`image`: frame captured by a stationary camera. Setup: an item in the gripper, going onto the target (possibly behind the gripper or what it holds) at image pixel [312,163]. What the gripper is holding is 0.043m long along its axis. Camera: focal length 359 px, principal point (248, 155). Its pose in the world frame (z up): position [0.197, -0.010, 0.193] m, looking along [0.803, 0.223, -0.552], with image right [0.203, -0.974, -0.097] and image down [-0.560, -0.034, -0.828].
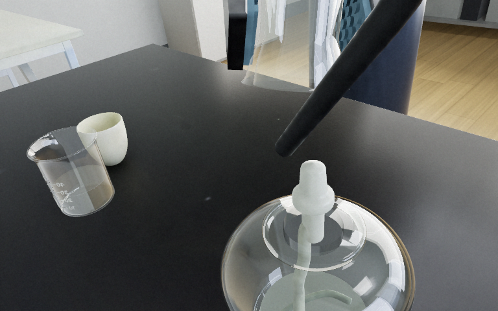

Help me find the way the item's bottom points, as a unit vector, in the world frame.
[-0.29, 0.08, -0.95]

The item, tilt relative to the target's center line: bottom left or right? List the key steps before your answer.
Bottom at (294, 86)
20 mm back along its center line: (300, 20)
If it were straight, that would be at (292, 22)
The difference has a component of 7.1 px right
At about 3.36 px/mm, that's 7.1 / 3.36 = 2.1 mm
Its back end leans asin(2.1 / 20) = 6° that way, so its bottom points left
Answer: Left

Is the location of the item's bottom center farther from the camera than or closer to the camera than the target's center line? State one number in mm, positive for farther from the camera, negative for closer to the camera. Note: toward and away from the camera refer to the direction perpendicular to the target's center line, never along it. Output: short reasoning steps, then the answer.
Bottom at (294, 86), target at (312, 163)
Gap along the axis ≈ 37.9 mm
Pushed straight on, it lands at (297, 178)
Its miss has a component of 14.7 px closer to the camera
Scale that way ≈ 1.52 px/mm
Offset = 14.7 / 1.52 = 9.7 mm
Answer: -9.7

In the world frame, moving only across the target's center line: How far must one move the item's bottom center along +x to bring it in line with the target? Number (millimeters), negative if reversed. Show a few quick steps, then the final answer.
Move right ≈ 6.2 mm, along [0.08, -1.00, 0.00]
Move farther from the camera ≈ 9.7 mm, along [1.00, 0.08, 0.00]
x: 6.2 × 0.08 + 9.7 × 1.0 = 10.2 mm
Answer: +10.2

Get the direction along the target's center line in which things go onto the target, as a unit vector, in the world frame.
[0.00, 0.00, -1.00]

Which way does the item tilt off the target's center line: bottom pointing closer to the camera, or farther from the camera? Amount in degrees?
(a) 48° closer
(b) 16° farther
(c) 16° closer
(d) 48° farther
c

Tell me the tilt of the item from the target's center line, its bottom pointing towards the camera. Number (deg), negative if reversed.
+16

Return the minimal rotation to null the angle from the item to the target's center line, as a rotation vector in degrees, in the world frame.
[-5, -17, 0]
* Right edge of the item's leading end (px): (349, 89)
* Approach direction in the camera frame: [0.10, 0.83, 0.55]
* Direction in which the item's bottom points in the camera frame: [-0.05, 0.95, 0.31]
